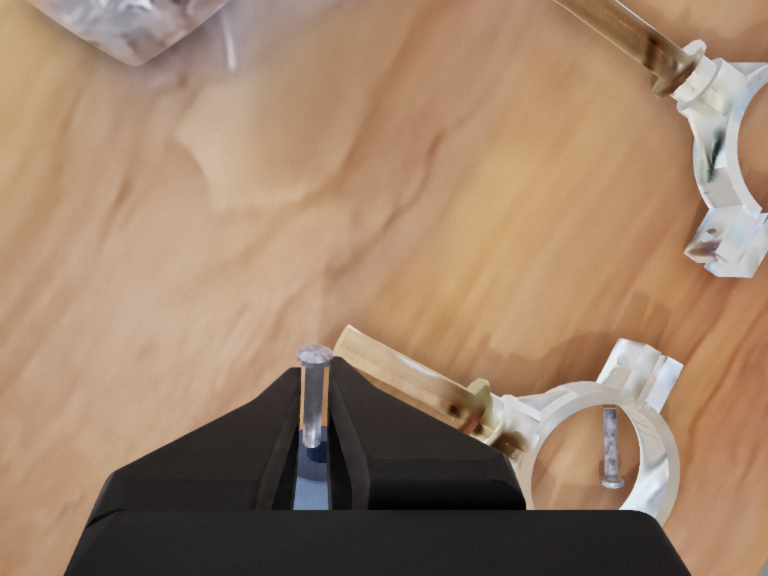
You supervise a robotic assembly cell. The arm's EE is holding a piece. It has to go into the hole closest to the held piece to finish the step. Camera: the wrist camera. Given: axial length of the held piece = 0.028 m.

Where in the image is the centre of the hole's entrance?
[323, 452]
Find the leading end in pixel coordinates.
[311, 441]
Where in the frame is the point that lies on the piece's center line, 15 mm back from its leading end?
[313, 393]
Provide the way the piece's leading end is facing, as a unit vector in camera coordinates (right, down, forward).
[-0.09, 0.89, 0.45]
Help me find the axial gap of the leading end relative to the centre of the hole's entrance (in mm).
7.0
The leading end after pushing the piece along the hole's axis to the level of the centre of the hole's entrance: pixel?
[310, 463]
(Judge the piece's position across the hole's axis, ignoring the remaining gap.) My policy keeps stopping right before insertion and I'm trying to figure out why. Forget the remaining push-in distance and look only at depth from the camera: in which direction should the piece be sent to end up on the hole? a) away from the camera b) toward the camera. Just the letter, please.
a
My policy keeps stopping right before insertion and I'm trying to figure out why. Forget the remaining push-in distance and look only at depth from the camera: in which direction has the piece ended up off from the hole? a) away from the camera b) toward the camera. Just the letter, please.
b
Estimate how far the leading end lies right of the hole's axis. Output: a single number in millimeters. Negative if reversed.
-3.1
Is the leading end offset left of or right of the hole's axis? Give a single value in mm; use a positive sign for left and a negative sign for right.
3.1
